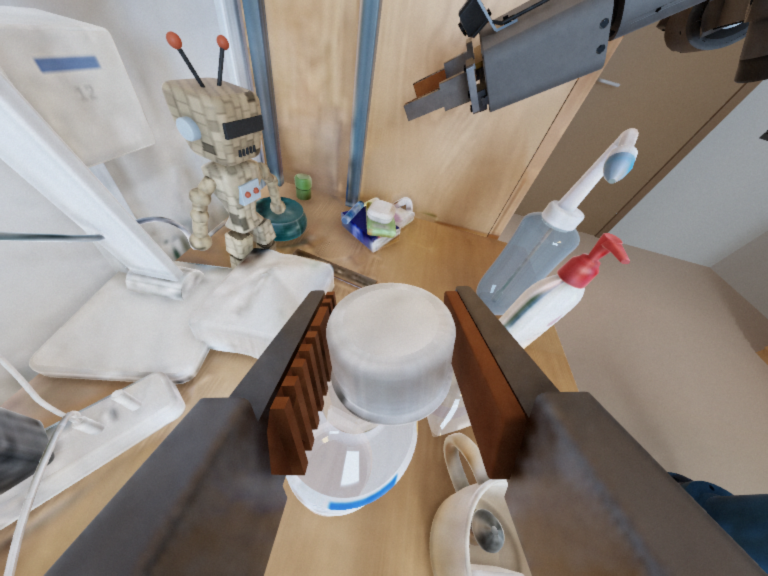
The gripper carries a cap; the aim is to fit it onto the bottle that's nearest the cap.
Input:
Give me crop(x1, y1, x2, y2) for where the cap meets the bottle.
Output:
crop(240, 250, 490, 500)
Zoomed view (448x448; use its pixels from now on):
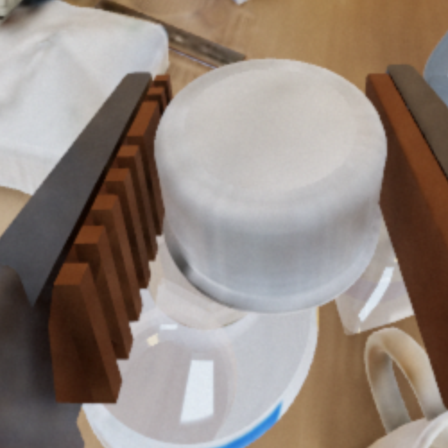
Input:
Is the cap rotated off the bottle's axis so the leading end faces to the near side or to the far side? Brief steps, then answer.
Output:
If it were straight, the cap would be seen about 28° from end-on
It's seen about 35° from end-on
Its back end leans 35 - 28 = 7° to the far side, so its leading end points to the near side
Answer: near side
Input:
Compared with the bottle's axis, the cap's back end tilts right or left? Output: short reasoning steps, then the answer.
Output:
Leading end at (270, 206)
10 mm back along its center line: (269, 159)
If it were straight, that would be at (287, 171)
The difference has a component of 20.2 px left
At about 7.85 px/mm, that's 20.2 / 7.85 = 2.6 mm
Its back end leans asin(2.6 / 10) = 15° that way, so its leading end points right
Answer: left
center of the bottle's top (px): (215, 235)
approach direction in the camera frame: [-0.19, 0.66, 0.72]
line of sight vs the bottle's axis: 23°
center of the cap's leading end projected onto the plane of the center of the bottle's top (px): (248, 252)
